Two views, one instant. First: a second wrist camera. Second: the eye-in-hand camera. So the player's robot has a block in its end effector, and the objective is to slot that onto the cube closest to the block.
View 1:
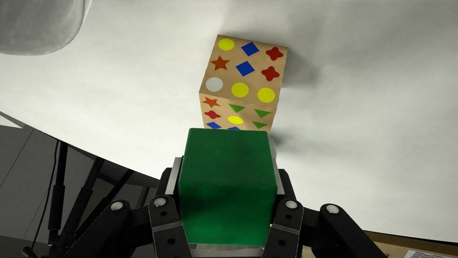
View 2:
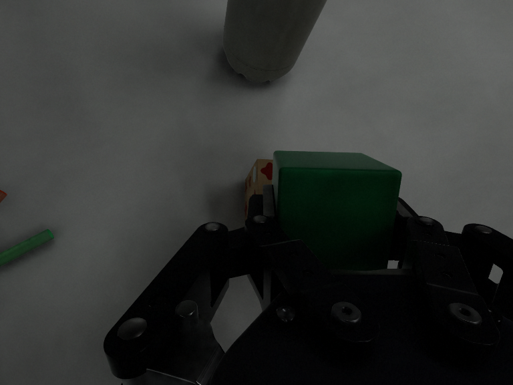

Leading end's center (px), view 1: (226, 158)
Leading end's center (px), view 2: (314, 194)
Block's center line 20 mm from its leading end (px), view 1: (226, 179)
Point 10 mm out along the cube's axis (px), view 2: (301, 194)
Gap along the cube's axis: 32.6 mm
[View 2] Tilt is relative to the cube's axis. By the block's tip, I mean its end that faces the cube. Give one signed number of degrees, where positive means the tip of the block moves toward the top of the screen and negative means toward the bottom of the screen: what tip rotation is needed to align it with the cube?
-30
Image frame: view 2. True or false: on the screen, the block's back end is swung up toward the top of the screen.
False
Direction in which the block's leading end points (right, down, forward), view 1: [0.00, -0.57, 0.82]
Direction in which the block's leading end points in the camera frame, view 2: [0.00, -0.28, 0.96]
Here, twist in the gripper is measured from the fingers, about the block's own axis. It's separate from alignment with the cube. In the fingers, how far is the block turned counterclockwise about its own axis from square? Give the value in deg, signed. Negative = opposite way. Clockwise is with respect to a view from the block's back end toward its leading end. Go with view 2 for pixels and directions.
-1
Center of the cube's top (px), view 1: (235, 120)
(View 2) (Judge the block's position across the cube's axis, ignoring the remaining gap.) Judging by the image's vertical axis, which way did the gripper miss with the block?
Down
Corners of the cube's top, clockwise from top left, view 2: (257, 157), (330, 162), (336, 237), (258, 236)
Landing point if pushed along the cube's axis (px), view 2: (296, 205)
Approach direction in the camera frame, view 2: [-0.21, 0.23, 0.95]
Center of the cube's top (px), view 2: (296, 197)
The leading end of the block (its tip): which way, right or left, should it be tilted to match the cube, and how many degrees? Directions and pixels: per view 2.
Left, 10°
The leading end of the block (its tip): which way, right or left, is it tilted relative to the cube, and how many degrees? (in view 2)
Right, 10°
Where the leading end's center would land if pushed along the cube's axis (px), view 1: (236, 116)
